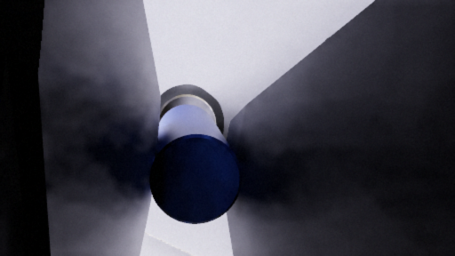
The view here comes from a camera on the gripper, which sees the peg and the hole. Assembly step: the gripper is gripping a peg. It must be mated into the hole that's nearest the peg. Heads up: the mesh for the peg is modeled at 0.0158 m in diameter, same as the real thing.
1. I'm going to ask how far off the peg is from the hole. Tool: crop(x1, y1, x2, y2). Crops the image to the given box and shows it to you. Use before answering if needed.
crop(100, 40, 260, 200)
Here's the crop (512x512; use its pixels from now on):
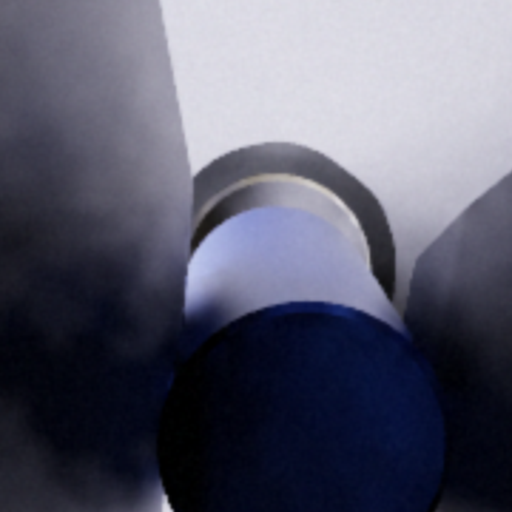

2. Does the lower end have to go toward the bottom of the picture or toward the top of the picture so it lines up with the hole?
Up

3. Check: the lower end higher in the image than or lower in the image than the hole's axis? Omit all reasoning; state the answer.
Lower

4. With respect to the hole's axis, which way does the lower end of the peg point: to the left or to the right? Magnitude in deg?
Left, 3°

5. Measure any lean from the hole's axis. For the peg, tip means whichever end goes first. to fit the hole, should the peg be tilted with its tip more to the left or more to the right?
right

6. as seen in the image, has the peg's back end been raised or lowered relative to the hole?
it's been lowered.

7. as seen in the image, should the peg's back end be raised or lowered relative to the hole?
it should be raised.

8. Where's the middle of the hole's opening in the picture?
[275, 268]

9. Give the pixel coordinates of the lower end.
[277, 298]

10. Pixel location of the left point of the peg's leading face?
[182, 299]

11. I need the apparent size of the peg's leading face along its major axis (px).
188 px

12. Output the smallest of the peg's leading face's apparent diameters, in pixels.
183 px

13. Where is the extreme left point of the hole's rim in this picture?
[178, 268]

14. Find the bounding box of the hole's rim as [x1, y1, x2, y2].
[179, 173, 370, 363]

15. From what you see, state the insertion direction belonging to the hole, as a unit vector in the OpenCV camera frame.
[-0.06, 0.02, 1.00]

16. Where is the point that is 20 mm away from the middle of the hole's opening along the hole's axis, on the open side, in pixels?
[269, 259]

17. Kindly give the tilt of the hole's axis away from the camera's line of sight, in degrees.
2°

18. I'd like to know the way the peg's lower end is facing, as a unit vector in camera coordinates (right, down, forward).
[-0.12, -0.15, 0.98]

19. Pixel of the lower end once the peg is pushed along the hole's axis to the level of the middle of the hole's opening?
[279, 299]

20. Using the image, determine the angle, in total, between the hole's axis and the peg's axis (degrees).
11°

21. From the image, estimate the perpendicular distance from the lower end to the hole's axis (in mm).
3 mm
